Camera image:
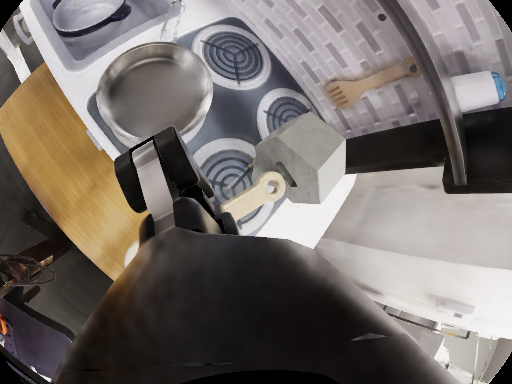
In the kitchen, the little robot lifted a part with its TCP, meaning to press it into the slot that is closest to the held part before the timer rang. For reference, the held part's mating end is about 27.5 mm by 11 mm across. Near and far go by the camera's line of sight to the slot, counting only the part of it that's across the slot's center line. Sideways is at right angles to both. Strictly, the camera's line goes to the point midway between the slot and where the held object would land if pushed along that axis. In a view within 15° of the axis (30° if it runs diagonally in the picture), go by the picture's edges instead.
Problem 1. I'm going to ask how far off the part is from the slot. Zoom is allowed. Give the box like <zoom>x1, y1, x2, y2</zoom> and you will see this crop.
<zoom>210, 140, 310, 240</zoom>
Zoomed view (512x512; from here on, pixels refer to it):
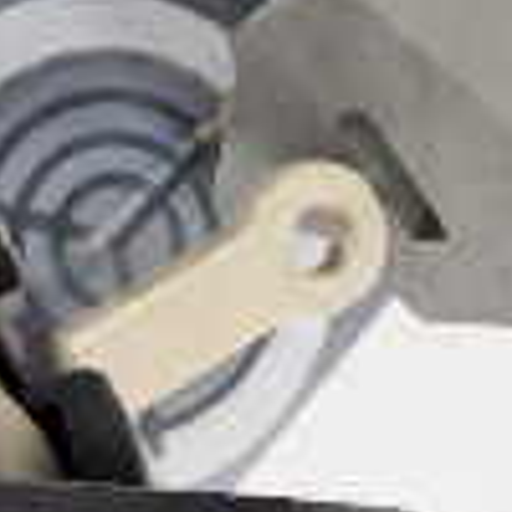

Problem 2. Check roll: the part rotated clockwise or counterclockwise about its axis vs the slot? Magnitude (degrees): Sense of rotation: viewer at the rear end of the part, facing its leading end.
Clockwise, 4°

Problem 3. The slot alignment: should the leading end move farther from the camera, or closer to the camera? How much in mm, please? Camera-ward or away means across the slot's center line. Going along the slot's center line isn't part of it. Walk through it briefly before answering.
Leading end at (369, 203), slot at (391, 178)
Gap along the axis ≈ 1.5 mm
Pushed straight in, it lands at (374, 198)
Its miss has a component of 26.1 px farther from the camera
Scale that way ≈ 2.72 px/mm
Offset = 26.1 / 2.72 = 9.6 mm
Answer: Closer, 9.6 mm

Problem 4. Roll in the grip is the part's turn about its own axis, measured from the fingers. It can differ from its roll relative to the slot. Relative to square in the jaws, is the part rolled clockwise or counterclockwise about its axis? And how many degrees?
Clockwise, 3°

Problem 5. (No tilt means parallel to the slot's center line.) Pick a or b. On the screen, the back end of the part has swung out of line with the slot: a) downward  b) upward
b

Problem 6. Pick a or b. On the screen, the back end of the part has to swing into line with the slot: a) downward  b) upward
a

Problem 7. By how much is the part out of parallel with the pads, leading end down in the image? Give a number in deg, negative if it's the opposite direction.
0
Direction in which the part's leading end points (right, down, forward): [0.81, -0.48, 0.35]
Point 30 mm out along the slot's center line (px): (278, 288)
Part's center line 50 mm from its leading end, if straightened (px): (179, 389)
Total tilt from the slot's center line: 12°
